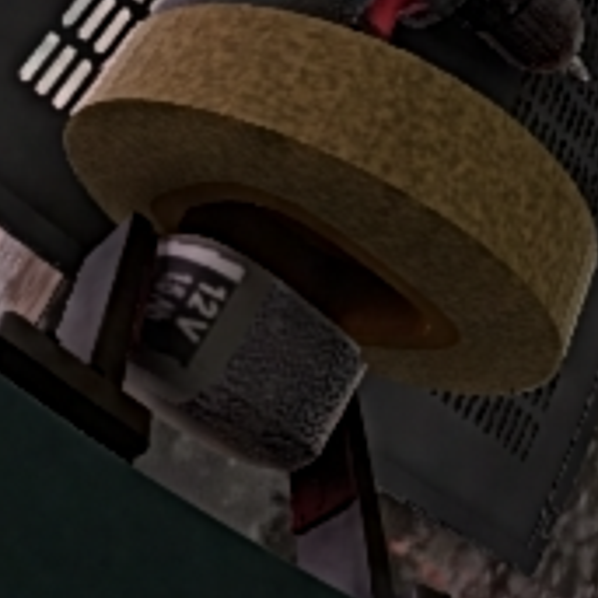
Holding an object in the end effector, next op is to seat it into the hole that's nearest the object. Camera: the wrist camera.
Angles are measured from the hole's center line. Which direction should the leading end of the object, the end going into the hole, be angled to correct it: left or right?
left

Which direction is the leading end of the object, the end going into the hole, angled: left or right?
right

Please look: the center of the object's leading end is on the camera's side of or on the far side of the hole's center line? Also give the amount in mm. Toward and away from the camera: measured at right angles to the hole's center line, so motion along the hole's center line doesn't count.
Unclear from this view: probably between 0.0 mm and 11.0 mm to the far side. A closer look or another angle would help.
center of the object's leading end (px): [251, 303]
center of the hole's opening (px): [297, 275]
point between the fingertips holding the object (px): [226, 329]
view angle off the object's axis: 74°
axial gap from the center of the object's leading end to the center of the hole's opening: 9.0 mm
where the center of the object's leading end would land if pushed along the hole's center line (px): [269, 270]
